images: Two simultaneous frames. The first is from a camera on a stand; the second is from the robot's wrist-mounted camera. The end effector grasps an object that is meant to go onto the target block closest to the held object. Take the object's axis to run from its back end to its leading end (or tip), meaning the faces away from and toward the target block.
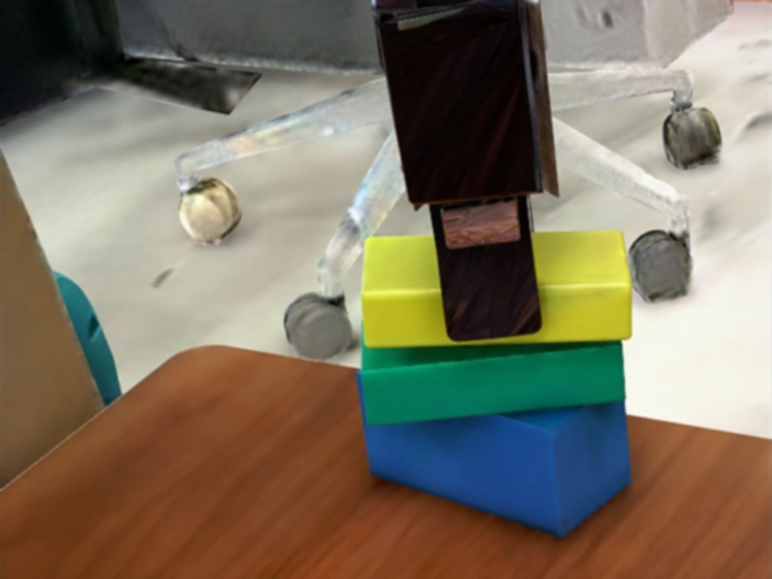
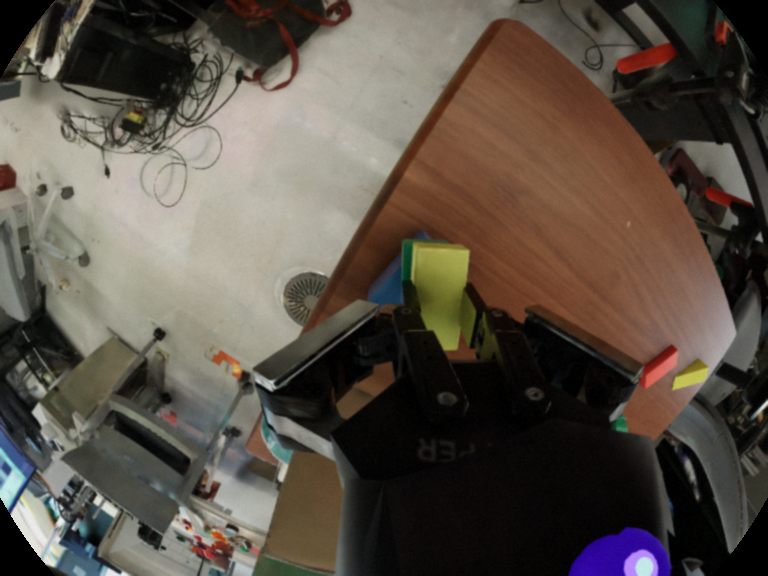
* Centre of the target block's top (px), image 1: (488, 330)
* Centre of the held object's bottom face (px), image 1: (496, 316)
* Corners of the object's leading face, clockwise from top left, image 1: (368, 292), (623, 284), (632, 342), (364, 350)
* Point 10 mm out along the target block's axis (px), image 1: (484, 292)
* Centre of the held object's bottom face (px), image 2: (434, 293)
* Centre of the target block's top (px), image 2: (425, 293)
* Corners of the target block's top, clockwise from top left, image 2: (403, 244), (451, 245), (443, 335), (400, 335)
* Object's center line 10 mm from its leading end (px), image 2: (436, 299)
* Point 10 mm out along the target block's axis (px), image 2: (427, 299)
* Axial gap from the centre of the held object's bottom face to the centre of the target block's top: 5.6 mm
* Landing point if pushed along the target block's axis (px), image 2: (432, 289)
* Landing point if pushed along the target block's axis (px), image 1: (498, 338)

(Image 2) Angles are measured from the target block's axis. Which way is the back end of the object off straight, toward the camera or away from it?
Toward the camera, by 3°.

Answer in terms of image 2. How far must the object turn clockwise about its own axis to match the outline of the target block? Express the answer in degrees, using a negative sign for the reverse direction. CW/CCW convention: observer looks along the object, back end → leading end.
-2

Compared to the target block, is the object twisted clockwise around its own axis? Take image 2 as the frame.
Yes

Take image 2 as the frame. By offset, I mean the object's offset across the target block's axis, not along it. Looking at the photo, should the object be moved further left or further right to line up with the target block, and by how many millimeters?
Further left, 5.1 mm

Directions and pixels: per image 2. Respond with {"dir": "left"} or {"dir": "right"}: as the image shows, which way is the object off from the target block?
{"dir": "right"}

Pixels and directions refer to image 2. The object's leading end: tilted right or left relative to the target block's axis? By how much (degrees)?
2 degrees left

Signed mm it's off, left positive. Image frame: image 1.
-2.2 mm

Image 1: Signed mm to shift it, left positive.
2.2 mm
